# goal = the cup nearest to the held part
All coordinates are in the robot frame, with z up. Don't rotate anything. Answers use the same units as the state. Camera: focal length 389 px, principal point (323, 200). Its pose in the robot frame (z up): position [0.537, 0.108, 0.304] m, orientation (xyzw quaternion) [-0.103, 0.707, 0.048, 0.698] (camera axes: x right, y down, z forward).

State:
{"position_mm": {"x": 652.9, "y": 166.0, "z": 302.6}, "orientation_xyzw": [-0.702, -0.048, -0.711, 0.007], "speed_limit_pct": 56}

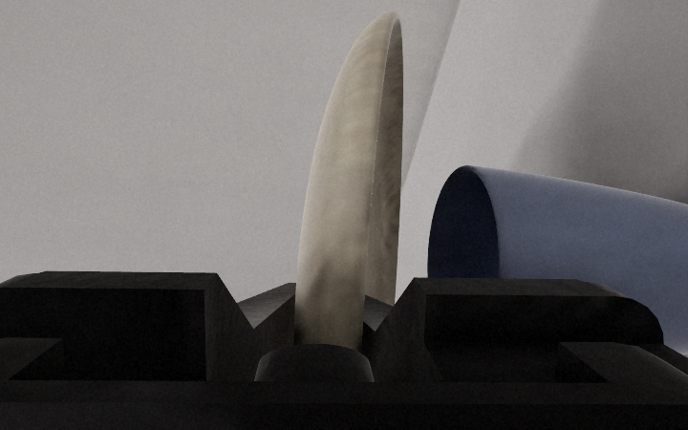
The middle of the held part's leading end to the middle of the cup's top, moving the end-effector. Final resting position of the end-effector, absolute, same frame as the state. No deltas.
{"x": 645.7, "y": 160.1, "z": 277.8}

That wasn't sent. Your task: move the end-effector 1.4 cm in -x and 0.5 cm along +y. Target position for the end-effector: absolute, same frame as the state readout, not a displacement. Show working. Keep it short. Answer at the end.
Now at {"x": 652.9, "y": 166.0, "z": 302.6}
Move by {"x": -14.0, "y": 5.0, "z": 0.0}
x: 652.9 - 14.0 = 638.9
y: 166.0 + 5.0 = 171.0
z: 302.6 + 0.0 = 302.6
=> {"x": 638.9, "y": 171.0, "z": 302.6}
